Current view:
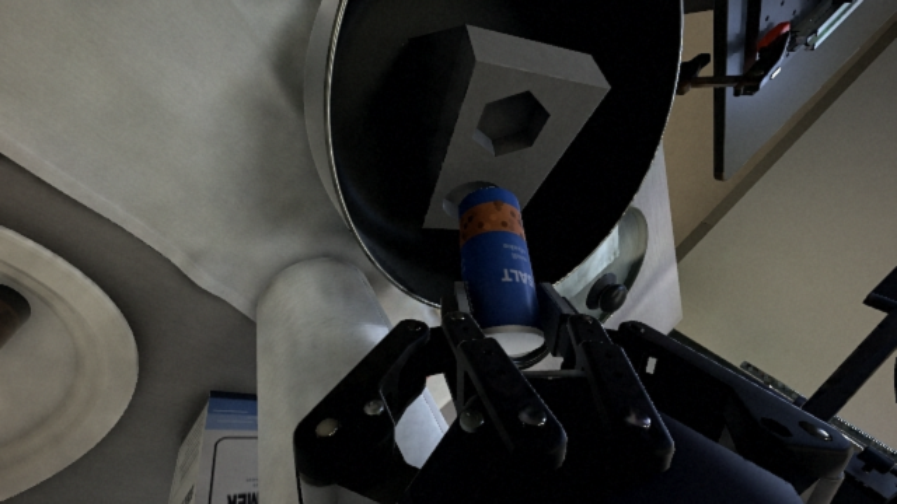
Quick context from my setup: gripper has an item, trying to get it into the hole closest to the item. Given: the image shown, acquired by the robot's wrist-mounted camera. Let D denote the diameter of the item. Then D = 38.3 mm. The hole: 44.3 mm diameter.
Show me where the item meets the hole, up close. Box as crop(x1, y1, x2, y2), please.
crop(270, 20, 590, 340)
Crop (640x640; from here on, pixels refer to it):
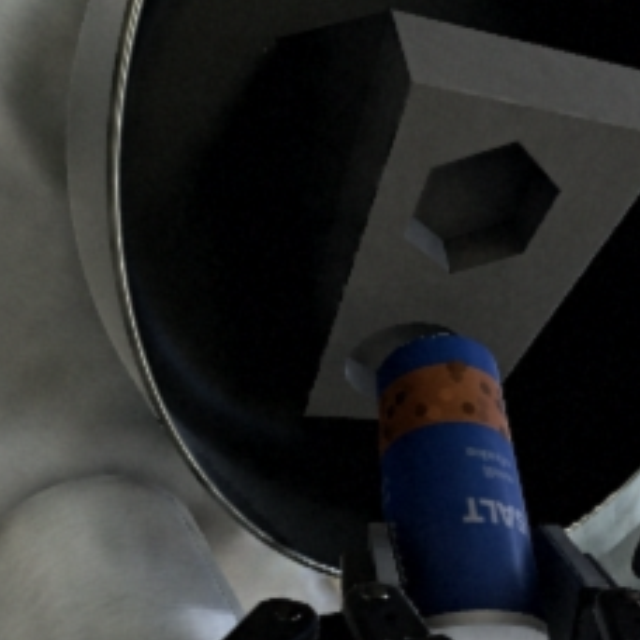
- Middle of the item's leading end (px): (435, 375)
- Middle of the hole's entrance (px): (405, 364)
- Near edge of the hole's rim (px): (395, 324)
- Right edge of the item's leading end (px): (496, 365)
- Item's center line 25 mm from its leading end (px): (443, 438)
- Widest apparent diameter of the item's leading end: 121 px
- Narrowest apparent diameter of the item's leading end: 78 px
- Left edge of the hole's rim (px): (346, 377)
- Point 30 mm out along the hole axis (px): (419, 432)
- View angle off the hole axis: 52°
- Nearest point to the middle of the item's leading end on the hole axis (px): (415, 412)
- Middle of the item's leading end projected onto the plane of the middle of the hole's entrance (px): (424, 325)
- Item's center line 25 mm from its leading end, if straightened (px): (450, 440)

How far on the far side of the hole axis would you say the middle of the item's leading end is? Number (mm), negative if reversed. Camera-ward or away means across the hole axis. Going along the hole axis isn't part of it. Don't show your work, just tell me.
-18.4

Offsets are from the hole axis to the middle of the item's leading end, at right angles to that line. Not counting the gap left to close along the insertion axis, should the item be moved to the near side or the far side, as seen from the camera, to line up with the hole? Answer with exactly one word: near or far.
far

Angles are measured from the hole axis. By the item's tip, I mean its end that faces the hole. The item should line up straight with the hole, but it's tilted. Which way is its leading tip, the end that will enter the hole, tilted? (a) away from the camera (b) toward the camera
a

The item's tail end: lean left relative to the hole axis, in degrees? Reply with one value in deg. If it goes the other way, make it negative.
+4

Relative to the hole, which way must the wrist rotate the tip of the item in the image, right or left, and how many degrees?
Left, 4 degrees
